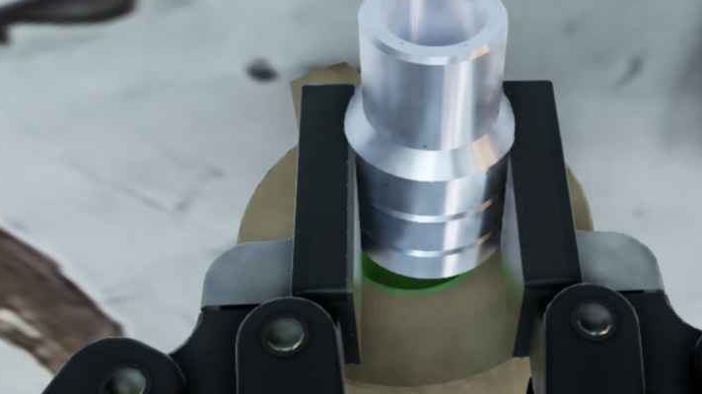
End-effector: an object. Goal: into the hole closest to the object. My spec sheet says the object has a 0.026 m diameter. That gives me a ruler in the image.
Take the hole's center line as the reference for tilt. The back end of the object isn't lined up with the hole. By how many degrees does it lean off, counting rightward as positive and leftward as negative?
+5°
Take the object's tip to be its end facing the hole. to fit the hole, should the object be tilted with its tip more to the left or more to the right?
right
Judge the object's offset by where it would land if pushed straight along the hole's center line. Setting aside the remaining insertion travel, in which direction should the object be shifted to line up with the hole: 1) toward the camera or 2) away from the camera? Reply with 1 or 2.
2
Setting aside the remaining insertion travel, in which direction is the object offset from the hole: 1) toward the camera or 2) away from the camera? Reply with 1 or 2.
1
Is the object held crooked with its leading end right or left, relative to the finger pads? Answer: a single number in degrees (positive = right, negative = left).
0
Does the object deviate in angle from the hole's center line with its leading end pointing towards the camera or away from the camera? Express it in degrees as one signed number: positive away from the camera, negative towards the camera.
-3
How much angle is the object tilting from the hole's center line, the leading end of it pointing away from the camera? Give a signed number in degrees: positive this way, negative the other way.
-3
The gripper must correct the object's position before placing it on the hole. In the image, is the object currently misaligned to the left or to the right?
To the right
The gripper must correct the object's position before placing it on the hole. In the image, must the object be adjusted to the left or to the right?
To the left
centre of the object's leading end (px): [428, 219]
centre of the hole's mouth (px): [415, 228]
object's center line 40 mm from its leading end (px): [433, 25]
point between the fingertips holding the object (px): [427, 121]
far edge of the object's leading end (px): [421, 164]
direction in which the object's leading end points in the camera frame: [-0.06, 0.66, 0.75]
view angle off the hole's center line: 37°
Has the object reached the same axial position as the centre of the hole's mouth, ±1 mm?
no
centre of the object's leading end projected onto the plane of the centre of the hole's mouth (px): [433, 262]
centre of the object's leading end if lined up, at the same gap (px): [409, 184]
